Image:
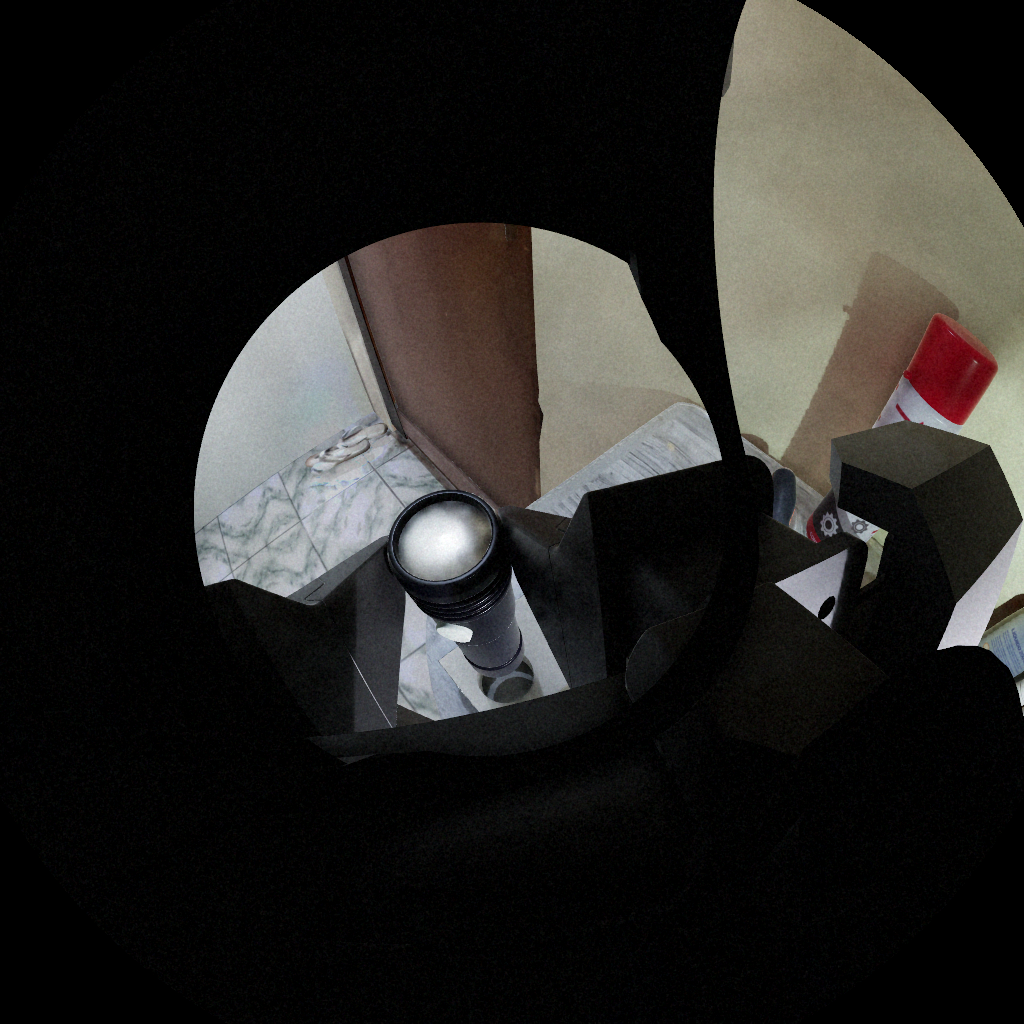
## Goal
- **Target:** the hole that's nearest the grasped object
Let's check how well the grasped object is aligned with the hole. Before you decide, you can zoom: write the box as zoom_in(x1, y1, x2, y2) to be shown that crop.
zoom_in(420, 560, 650, 790)
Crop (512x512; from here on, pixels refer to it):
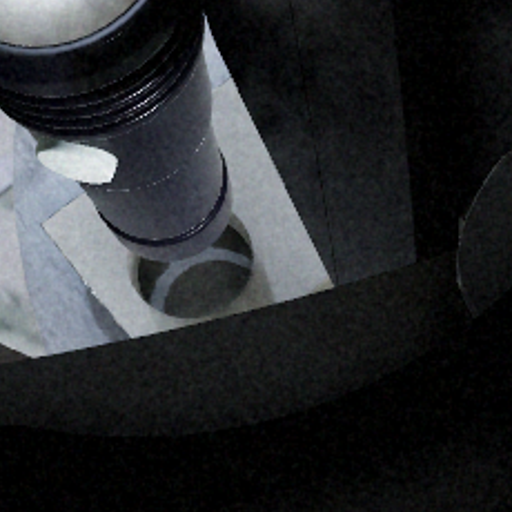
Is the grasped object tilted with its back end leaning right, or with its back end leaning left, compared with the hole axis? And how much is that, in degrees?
left, 1°
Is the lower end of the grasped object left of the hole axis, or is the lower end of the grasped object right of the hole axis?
left
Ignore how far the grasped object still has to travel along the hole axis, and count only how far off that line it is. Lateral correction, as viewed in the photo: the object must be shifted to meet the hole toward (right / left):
Right
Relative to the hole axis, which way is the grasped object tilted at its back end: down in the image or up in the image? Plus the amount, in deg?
0°
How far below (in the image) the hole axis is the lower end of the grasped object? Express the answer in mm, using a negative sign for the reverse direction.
-8
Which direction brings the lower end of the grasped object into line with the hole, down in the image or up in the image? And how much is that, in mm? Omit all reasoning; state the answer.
down, 8 mm
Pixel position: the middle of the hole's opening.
(189, 257)
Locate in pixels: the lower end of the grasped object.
(168, 200)
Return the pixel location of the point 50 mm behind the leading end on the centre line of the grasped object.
(128, 118)
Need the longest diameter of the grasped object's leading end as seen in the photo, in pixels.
128 px
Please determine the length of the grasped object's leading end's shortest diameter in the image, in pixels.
120 px
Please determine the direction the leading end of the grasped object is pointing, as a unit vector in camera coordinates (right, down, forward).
[0.09, 0.58, 0.81]
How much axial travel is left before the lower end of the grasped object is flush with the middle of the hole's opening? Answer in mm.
Hard to tell when looking along the axis: about 14 to 36 mm. A side view would help.
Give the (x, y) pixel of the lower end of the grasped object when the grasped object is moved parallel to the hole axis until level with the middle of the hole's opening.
(179, 224)
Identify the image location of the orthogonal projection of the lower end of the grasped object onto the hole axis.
(180, 236)
